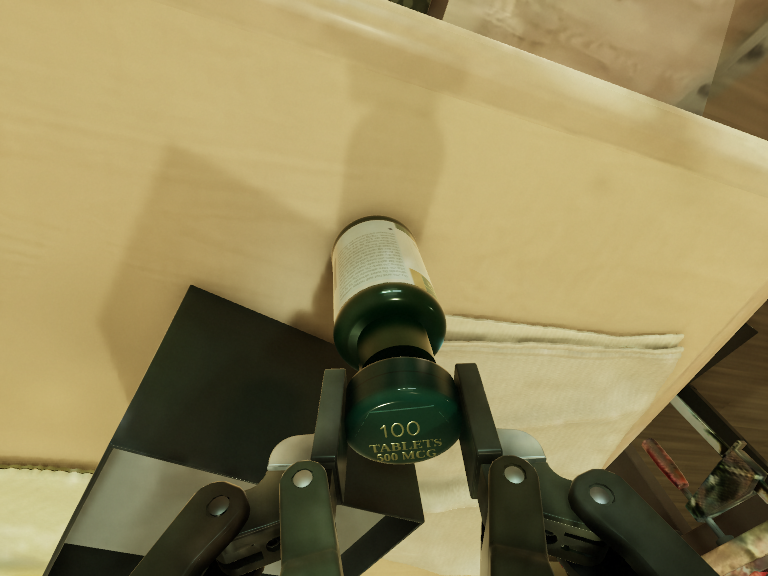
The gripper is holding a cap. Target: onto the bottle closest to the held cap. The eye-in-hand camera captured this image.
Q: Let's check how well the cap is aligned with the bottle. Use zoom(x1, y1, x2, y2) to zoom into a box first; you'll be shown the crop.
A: zoom(300, 280, 500, 480)
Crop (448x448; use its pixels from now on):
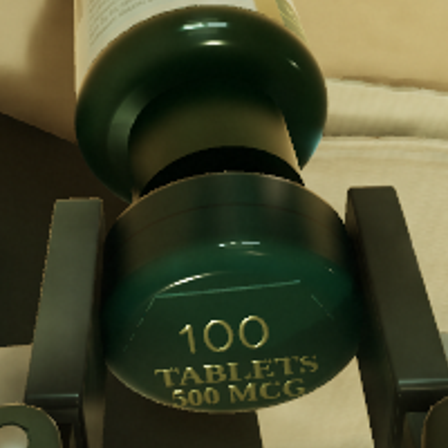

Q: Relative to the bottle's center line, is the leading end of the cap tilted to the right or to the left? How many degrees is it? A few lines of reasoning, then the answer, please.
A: Leading end at [225, 257]
10 mm back along its center line: [230, 311]
If it were straight, that would be at [235, 309]
The difference has a component of 5.1 px to the left
At about 6.72 px/mm, that's 5.1 / 6.72 = 0.8 mm
Its back end leans asin(0.8 / 10) = 5° that way, so its leading end points to the right
So: 5° right

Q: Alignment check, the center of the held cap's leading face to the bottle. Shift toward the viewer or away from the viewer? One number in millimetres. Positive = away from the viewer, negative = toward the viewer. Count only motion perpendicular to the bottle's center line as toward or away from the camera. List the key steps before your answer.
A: Leading end at [225, 257], bottle at [221, 211]
Gap along the axis ≈ 15.4 mm
Pushed straight on, it lands at [211, 188]
Its miss has a component of 25.2 px toward the viewer
Scale that way ≈ 4.09 px/mm
Offset = 25.2 / 4.09 = 6.2 mm
So: 6.2

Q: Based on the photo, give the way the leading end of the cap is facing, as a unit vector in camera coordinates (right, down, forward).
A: [-0.04, -0.58, 0.81]

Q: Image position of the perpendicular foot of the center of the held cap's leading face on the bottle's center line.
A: [235, 281]

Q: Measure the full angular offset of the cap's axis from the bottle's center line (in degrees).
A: 5
